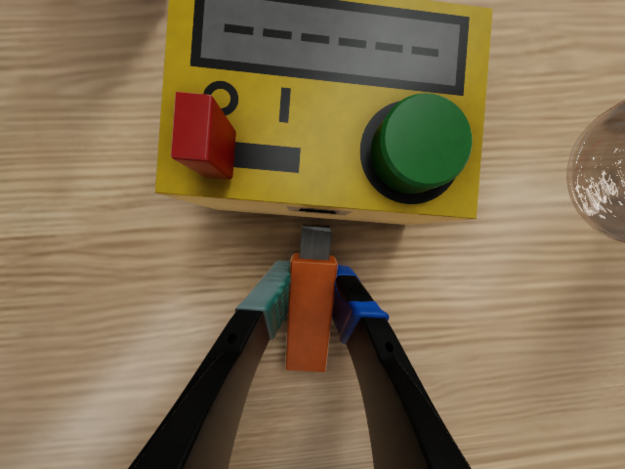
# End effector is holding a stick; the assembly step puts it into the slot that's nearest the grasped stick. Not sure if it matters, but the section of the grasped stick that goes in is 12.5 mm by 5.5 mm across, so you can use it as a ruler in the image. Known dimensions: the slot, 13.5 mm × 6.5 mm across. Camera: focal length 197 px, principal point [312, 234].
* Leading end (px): [316, 225]
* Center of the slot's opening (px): [318, 211]
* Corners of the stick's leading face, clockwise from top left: [301, 223], [331, 225], [332, 227], [301, 225]
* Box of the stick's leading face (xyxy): [301, 223, 332, 227]
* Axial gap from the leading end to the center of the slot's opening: 5 mm
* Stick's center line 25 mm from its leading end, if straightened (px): [312, 285]
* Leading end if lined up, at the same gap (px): [317, 225]
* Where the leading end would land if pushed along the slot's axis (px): [317, 212]

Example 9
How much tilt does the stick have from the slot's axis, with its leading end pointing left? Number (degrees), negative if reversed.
0

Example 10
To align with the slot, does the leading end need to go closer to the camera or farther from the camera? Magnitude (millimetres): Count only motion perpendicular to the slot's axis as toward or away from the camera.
Hard to tell from this view: somewhere between 12 mm closer and 3 mm farther. I'd look again from closer, or from another side.

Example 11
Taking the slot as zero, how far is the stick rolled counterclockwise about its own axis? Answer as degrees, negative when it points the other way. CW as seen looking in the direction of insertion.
1

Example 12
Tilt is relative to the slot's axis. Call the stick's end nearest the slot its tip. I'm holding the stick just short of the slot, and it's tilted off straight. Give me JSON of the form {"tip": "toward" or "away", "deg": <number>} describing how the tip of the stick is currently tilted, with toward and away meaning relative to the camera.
{"tip": "toward", "deg": 14}

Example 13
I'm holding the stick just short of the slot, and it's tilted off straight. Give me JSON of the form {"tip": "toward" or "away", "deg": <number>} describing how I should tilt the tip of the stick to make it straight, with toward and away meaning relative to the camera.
{"tip": "away", "deg": 14}

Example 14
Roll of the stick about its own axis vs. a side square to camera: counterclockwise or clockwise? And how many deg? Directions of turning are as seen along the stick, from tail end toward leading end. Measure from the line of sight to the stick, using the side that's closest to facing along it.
2° clockwise
